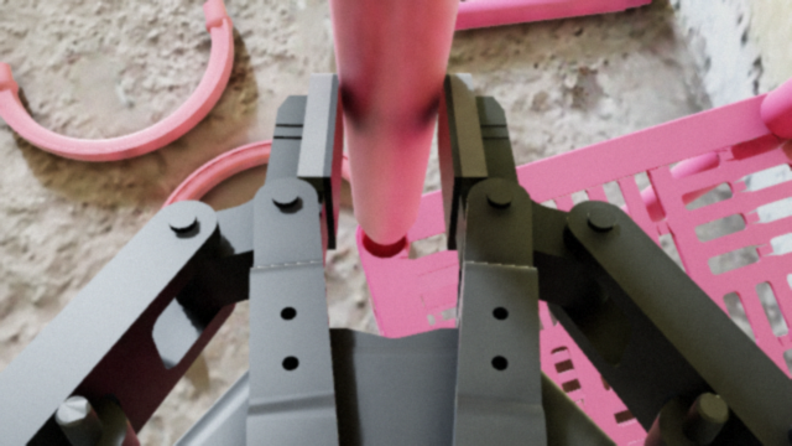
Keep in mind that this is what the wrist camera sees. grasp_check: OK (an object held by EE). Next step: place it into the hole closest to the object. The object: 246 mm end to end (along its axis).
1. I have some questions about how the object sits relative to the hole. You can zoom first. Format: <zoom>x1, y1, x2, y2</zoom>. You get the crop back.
<zoom>310, 180, 440, 310</zoom>
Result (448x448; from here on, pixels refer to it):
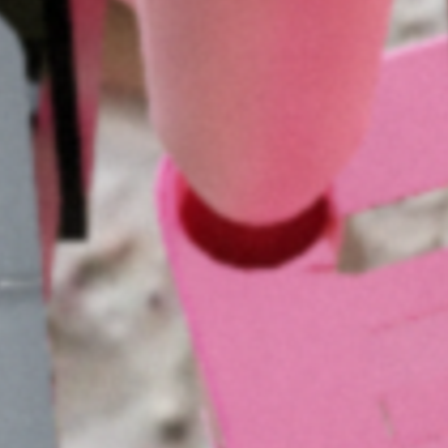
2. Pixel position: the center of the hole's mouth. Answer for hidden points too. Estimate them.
(253, 191)
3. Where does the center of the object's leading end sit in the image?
(258, 151)
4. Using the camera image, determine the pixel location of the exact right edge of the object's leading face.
(333, 152)
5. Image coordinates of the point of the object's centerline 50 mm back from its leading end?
(263, 26)
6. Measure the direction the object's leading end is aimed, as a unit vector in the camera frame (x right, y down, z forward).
[-0.02, 0.25, 0.97]
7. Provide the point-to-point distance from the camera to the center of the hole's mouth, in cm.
33.3 cm
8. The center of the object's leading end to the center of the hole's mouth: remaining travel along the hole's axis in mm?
Unclear from nearly end-on: probably 1 to 35 mm. A look from the side would settle it.
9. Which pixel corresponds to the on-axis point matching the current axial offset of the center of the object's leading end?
(252, 138)
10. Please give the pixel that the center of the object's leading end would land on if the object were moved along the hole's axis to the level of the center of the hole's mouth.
(259, 203)
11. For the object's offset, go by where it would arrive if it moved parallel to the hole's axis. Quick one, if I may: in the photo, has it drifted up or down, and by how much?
Down, 1.6 mm
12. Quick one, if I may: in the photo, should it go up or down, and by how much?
Up, 1.6 mm
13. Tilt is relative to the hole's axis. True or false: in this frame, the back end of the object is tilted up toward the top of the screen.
True
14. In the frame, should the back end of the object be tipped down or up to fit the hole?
down
